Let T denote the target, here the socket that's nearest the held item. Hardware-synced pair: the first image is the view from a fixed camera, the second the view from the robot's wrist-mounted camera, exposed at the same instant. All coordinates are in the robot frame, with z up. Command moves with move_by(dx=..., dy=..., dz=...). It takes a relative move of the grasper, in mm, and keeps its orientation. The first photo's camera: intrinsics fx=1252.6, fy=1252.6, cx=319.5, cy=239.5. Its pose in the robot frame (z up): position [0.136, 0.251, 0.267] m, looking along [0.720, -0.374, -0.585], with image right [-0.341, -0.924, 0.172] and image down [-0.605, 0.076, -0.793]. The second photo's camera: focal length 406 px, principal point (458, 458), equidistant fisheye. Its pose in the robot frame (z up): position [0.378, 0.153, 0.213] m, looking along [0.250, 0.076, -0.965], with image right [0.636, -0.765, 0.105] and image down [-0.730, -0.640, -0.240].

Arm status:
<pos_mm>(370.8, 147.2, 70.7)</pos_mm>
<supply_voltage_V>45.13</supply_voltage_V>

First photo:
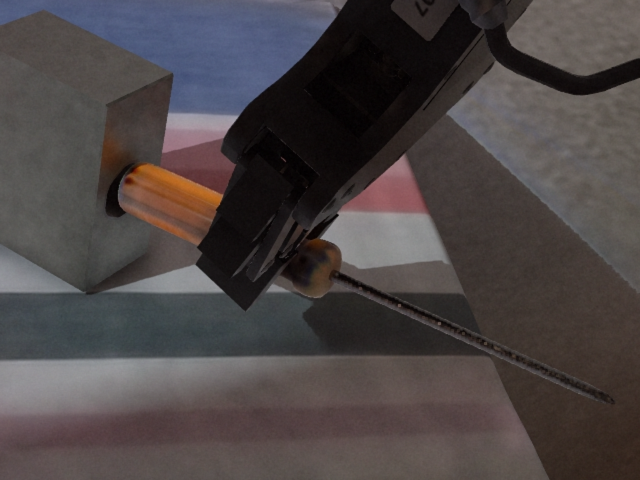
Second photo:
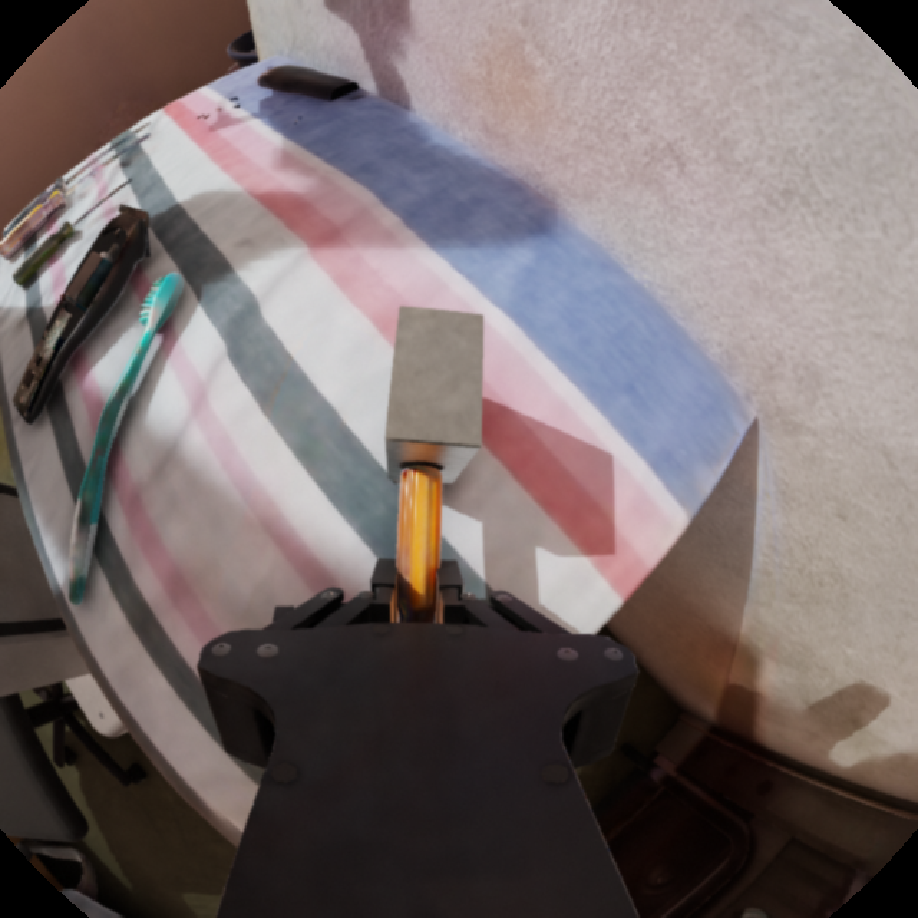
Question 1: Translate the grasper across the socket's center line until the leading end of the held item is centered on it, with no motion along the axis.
move_by(dx=0.0, dy=0.1, dz=-2.8)
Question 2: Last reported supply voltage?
45.13 V
